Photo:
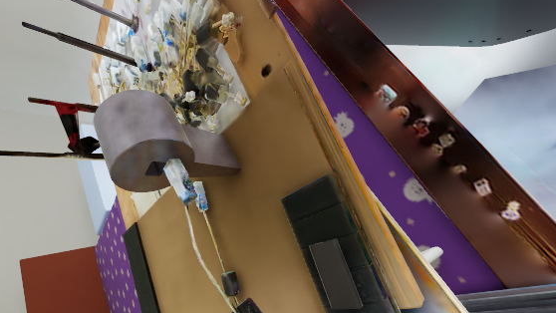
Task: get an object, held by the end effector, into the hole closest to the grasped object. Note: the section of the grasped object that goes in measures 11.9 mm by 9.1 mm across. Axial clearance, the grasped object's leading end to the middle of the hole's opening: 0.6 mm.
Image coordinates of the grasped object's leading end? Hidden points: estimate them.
[171, 164]
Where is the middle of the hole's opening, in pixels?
[156, 169]
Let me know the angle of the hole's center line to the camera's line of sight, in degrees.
55°
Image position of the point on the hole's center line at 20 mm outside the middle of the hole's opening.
[166, 194]
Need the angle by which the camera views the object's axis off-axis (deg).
57°
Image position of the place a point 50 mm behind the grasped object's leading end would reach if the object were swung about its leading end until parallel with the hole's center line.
[200, 230]
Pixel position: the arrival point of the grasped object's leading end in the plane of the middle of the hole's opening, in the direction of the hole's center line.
[170, 163]
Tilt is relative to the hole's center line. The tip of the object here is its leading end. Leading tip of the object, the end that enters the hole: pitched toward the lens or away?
Toward the lens
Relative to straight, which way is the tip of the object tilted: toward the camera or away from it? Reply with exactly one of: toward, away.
toward
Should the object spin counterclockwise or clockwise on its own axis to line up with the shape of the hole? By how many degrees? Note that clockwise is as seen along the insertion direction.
Clockwise, 1°
